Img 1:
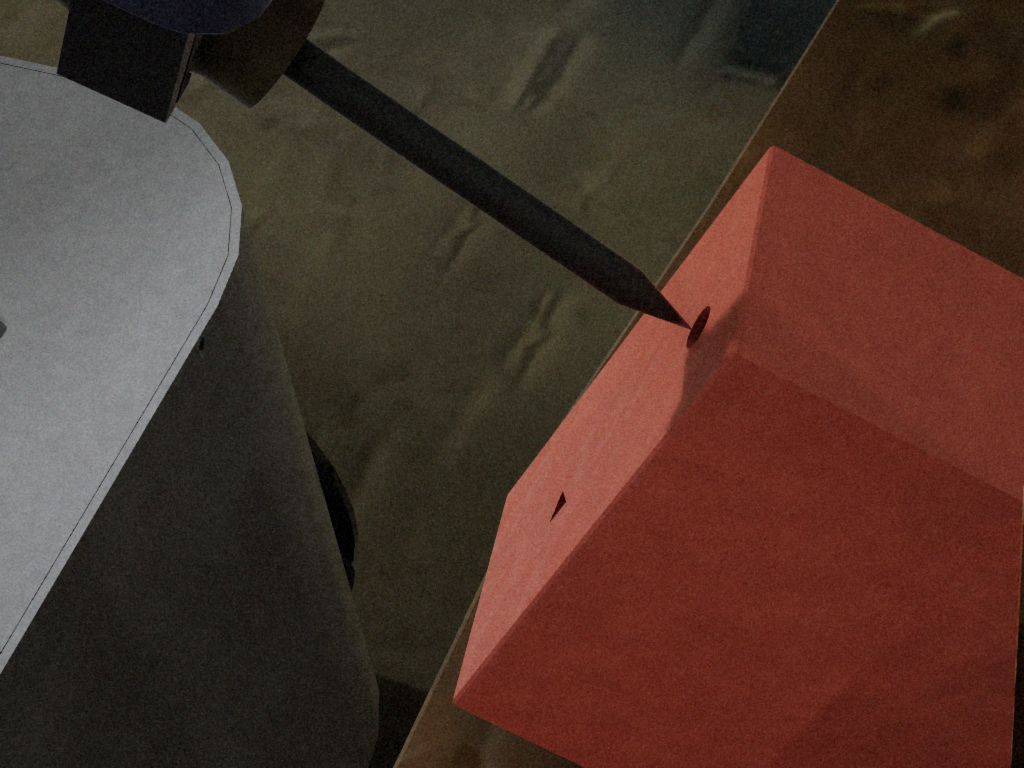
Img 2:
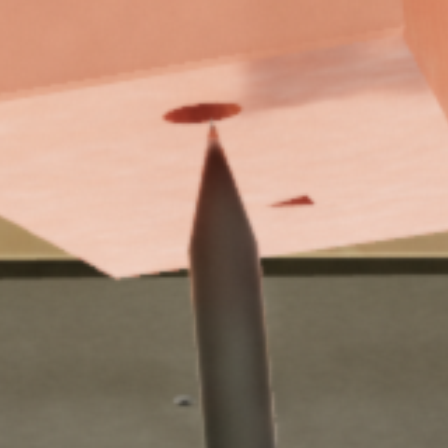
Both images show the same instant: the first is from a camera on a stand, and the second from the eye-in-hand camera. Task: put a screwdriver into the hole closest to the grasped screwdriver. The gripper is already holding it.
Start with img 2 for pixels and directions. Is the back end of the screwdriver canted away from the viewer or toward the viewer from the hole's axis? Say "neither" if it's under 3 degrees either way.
toward
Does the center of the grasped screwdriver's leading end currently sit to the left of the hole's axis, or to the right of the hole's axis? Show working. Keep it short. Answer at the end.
Leading end at (211, 117), hole at (202, 113)
Gap along the axis ≈ 0.4 mm
Pushed straight in, it lands at (211, 113)
Its miss has a component of 8.3 px to the right
Scale that way ≈ 11.61 px/mm
Offset = 8.3 / 11.61 = 0.7 mm
So: right
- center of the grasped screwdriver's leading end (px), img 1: (693, 330)
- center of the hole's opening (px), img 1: (698, 327)
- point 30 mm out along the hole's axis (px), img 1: (515, 232)
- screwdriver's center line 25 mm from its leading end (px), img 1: (556, 237)
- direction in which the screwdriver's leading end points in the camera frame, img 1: [0.80, 0.53, 0.29]
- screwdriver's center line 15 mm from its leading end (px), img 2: (226, 281)
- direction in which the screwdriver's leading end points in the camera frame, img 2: [-0.07, -0.93, 0.35]
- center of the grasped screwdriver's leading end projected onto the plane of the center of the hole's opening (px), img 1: (696, 332)
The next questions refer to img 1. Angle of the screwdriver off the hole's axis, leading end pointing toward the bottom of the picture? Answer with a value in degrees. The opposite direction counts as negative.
7
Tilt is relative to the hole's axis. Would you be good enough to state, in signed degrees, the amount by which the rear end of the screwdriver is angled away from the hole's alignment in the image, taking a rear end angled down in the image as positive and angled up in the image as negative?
-7°
